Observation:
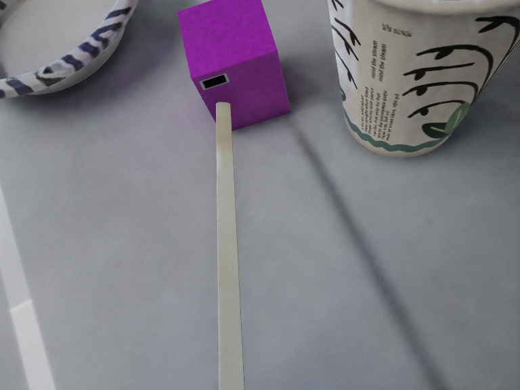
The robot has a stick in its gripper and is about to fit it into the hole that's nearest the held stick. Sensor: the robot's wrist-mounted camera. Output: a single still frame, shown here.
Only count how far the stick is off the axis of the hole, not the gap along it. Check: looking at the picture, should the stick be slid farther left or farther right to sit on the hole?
Farther left
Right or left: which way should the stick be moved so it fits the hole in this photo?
left
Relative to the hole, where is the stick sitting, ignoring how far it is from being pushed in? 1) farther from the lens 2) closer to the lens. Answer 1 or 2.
1
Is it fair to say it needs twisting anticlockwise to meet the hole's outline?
Yes
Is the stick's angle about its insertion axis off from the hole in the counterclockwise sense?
No.
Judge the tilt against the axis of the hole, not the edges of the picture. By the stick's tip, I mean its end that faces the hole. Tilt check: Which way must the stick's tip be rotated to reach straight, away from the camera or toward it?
The tip must be rotated 18° toward the camera.
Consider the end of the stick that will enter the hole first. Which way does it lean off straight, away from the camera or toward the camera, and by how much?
Away from the camera, 18°
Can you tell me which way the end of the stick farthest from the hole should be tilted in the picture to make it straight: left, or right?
Right
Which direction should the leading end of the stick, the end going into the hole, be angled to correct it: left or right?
left
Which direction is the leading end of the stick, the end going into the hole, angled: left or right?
right
